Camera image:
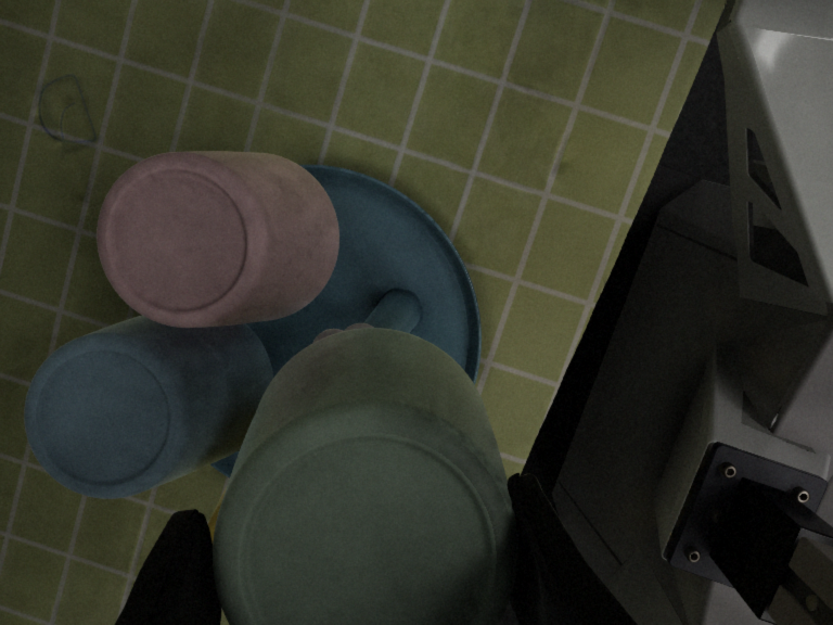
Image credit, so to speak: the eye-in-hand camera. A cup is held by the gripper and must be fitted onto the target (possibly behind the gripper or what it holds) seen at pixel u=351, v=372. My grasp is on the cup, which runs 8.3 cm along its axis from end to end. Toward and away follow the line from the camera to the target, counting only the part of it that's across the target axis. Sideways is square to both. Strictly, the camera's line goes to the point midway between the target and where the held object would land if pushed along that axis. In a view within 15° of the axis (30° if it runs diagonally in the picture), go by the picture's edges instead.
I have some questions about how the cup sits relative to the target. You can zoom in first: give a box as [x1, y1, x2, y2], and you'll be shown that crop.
[120, 125, 620, 625]
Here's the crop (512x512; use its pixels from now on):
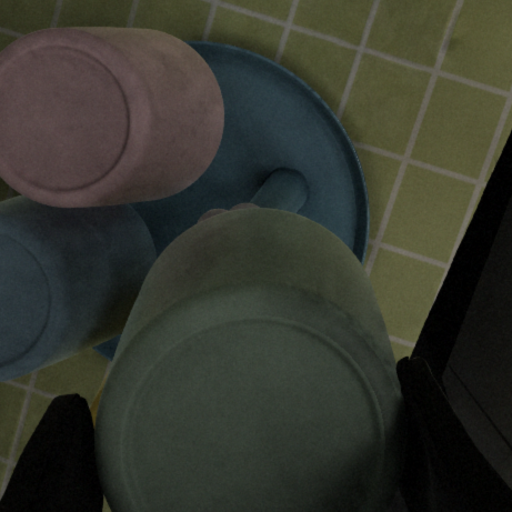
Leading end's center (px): (258, 331)
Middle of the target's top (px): (236, 253)
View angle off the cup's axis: 14.2°
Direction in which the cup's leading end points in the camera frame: [-0.06, -0.03, 1.00]
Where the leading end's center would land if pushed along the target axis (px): (262, 318)
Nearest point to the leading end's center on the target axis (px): (230, 262)
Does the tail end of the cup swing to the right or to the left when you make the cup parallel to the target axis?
Left
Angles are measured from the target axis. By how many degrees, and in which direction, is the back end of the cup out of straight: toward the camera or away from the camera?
7.8°, toward the camera
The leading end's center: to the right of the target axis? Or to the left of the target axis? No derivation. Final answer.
Right
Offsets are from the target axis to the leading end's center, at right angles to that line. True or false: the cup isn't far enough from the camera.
False
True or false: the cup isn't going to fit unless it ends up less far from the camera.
True
